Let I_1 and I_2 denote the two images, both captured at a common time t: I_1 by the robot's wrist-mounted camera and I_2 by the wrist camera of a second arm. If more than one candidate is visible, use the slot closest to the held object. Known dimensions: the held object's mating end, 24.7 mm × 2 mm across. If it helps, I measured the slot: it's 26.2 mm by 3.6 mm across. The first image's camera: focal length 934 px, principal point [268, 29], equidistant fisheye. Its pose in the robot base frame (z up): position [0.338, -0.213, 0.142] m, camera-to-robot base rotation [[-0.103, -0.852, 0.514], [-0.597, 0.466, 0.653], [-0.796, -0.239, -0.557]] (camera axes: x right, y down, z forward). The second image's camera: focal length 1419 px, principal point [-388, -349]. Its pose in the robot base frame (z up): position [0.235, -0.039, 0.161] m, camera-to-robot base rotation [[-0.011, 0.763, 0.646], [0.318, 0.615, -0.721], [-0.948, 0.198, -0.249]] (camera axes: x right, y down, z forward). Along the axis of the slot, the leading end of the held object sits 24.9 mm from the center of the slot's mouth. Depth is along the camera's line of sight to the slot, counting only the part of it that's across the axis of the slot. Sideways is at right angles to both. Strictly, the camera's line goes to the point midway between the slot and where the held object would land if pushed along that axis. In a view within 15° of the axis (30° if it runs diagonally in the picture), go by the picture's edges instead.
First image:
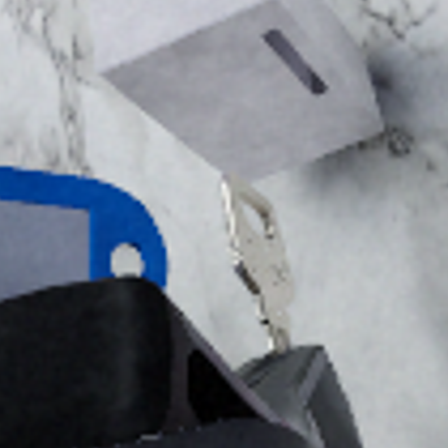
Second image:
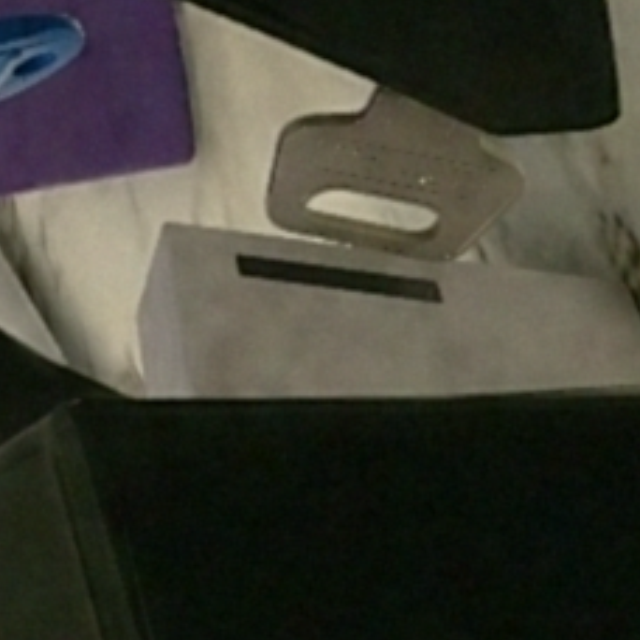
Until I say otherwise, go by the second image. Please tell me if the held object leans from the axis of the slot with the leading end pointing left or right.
left
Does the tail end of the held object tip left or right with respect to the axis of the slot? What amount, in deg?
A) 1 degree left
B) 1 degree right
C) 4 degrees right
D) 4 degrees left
C
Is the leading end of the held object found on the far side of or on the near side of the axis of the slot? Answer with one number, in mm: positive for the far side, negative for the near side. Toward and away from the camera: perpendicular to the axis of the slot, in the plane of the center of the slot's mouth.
-14.1
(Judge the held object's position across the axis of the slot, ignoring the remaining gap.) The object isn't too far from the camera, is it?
No, it isn't.
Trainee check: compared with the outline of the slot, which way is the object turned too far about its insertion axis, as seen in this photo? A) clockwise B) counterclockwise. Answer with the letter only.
A
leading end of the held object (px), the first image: [246, 186]
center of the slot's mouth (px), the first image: [296, 64]
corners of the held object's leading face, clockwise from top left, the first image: [217, 169], [227, 165], [272, 201], [262, 205]
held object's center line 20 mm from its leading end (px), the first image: [268, 292]
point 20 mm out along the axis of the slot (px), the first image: [318, 152]
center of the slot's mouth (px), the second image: [337, 278]
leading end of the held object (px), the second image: [354, 241]
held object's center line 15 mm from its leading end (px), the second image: [398, 164]
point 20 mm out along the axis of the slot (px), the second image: [375, 186]
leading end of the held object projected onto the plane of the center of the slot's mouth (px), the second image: [305, 357]
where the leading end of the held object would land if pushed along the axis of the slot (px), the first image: [224, 72]
